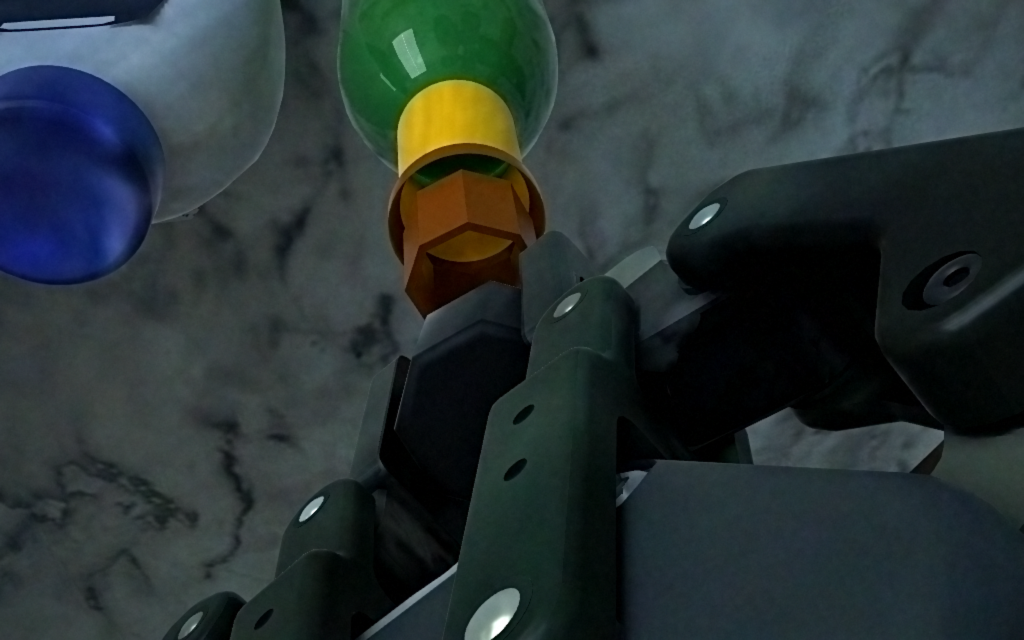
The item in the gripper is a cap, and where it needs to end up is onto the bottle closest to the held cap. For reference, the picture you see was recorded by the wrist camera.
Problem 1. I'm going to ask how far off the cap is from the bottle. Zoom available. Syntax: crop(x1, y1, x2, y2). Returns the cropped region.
crop(290, 140, 660, 510)
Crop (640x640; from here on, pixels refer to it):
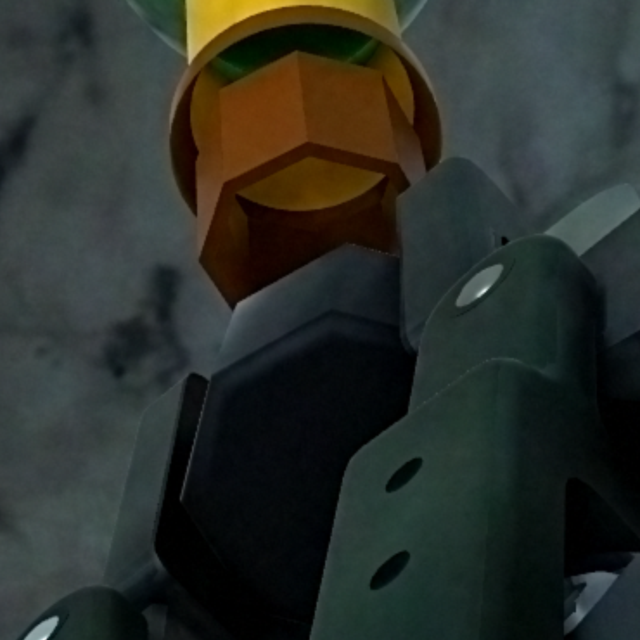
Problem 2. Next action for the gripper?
Swing the cap's tail end 6° right and 17° away from the camera, pivoting on its leading end. Move the cap 2.7 mm left and 3.4 mm towards the camera. Then slide it straight on.
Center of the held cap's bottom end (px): [369, 390]
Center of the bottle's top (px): [319, 247]
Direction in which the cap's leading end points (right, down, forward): [0.04, -0.30, 0.95]
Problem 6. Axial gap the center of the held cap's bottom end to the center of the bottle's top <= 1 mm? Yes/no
No
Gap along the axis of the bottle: 18.3 mm
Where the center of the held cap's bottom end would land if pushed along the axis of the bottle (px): [353, 274]
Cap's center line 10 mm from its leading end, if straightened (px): [380, 463]
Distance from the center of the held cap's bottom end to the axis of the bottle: 4.4 mm
